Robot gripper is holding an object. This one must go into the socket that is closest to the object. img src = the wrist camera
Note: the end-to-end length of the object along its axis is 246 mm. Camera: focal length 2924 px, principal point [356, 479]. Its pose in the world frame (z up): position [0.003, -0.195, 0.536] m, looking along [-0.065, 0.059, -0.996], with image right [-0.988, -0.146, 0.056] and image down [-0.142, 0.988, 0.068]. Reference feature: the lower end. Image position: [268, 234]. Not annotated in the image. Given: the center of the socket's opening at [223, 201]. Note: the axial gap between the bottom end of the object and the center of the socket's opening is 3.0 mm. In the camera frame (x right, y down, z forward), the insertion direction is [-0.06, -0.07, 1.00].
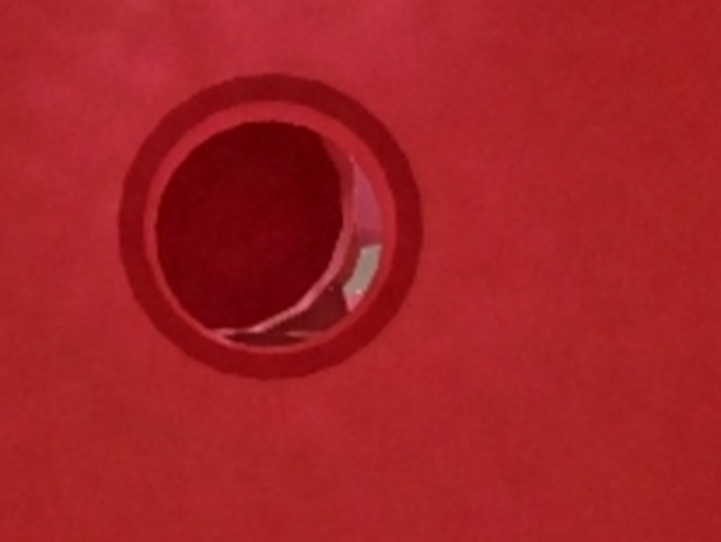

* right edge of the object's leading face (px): [381, 234]
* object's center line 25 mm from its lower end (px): [270, 227]
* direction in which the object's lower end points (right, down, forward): [-0.04, -0.07, 1.00]
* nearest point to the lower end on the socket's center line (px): [224, 200]
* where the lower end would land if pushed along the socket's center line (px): [267, 234]
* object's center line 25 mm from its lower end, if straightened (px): [277, 228]
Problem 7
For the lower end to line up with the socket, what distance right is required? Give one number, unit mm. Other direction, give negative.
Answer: -3.5
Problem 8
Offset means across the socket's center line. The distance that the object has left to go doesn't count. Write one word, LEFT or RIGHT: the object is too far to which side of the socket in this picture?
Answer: RIGHT
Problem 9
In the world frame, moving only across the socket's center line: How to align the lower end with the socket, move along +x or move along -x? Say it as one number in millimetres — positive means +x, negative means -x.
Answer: +3.8
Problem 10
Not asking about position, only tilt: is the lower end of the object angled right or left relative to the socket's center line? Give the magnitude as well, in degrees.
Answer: 1.1° right
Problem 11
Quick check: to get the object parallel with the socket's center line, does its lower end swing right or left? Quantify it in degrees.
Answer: 1.1° left
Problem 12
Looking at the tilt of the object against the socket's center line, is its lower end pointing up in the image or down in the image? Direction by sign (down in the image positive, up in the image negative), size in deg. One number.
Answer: +0.2
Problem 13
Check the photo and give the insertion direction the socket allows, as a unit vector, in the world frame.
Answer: [0.00, 0.00, -1.00]
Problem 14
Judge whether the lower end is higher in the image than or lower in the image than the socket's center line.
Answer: lower
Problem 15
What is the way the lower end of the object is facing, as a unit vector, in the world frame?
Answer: [-0.02, 0.00, -1.00]
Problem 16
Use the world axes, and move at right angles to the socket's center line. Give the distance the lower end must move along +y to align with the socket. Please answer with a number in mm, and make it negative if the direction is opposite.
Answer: -2.1
